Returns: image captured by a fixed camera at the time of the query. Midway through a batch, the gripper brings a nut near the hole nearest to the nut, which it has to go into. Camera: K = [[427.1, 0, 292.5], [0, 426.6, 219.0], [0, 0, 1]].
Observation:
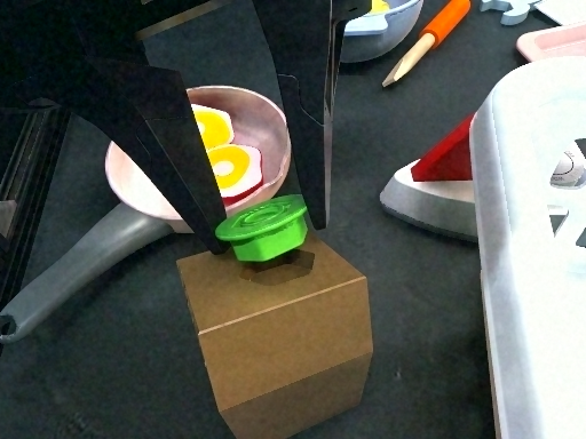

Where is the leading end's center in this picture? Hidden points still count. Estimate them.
(273, 245)

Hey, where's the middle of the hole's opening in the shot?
(277, 265)

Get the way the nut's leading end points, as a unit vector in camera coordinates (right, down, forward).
[0.32, 0.91, 0.28]

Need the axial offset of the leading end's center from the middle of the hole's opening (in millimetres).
7 mm

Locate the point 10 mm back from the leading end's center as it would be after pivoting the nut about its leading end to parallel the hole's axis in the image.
(269, 219)

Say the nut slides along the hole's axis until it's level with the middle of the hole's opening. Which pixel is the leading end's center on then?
(276, 263)

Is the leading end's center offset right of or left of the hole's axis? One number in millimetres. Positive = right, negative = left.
0

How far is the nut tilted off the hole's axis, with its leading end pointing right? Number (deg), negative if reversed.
10

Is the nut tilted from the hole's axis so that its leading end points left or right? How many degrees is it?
right, 10°

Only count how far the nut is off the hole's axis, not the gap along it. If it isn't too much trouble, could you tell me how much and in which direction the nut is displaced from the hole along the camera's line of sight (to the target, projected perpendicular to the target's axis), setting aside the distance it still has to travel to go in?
2 mm away from the camera

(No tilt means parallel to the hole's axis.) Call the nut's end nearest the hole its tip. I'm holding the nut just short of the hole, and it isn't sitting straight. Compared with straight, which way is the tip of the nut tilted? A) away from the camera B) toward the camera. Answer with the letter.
B

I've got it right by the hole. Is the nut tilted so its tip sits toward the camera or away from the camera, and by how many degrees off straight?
Tip toward the camera, 6°
